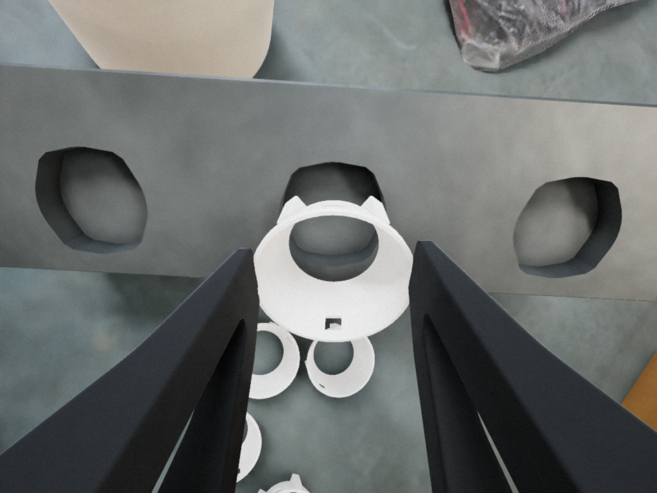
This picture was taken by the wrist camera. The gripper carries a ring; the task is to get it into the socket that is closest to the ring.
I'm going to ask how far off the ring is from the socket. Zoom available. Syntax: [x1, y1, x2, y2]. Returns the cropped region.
[220, 100, 450, 330]
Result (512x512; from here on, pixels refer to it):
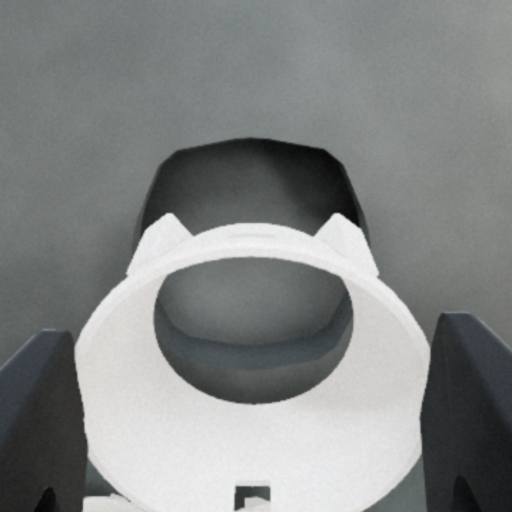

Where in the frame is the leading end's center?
(253,324)

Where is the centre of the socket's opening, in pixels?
(251,260)

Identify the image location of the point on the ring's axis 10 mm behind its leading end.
(252,370)

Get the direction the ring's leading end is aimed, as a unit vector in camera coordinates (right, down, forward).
[0.02, -0.52, 0.85]

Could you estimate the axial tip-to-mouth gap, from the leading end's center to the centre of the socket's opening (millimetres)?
19.3 mm

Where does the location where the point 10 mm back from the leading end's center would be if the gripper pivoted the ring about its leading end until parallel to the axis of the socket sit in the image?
(254,355)

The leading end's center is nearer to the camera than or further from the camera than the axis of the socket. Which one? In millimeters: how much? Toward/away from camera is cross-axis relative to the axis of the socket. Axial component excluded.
Further, 3.1 mm

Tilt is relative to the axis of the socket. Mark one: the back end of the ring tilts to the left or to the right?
left

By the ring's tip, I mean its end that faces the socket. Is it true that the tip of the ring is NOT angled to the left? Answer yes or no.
yes

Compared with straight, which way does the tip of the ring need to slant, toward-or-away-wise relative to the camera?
Away from the camera

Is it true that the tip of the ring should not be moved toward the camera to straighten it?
Yes
